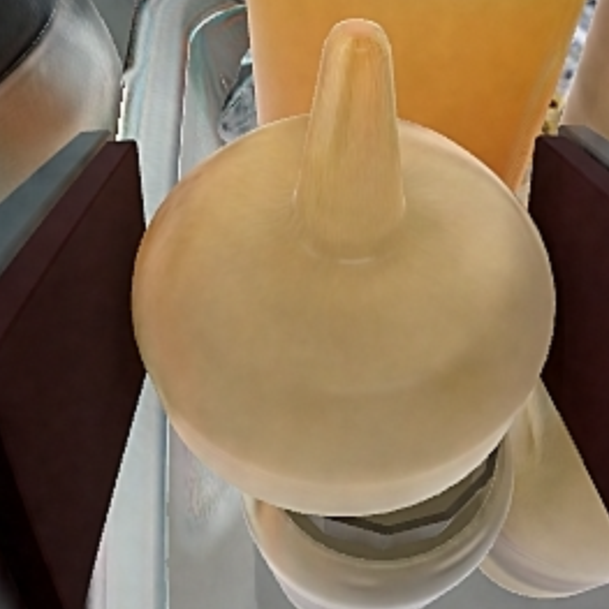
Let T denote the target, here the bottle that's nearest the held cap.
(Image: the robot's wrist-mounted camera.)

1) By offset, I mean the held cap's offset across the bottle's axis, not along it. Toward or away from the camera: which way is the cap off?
Toward the camera
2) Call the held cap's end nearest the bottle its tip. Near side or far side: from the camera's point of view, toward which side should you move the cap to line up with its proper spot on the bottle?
Far side
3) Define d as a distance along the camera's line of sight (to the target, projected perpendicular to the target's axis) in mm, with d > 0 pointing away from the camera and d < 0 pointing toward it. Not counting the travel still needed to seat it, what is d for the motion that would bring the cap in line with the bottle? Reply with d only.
2.7
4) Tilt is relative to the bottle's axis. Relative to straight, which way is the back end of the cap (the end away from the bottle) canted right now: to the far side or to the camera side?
Far side
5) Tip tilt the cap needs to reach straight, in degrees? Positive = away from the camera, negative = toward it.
+2°
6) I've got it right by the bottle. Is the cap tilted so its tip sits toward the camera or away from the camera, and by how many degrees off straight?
Tip toward the camera, 2°
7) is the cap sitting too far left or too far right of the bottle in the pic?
too far left
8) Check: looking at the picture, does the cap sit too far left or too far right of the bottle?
Too far left
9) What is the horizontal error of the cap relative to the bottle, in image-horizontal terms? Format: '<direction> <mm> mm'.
left 7.2 mm
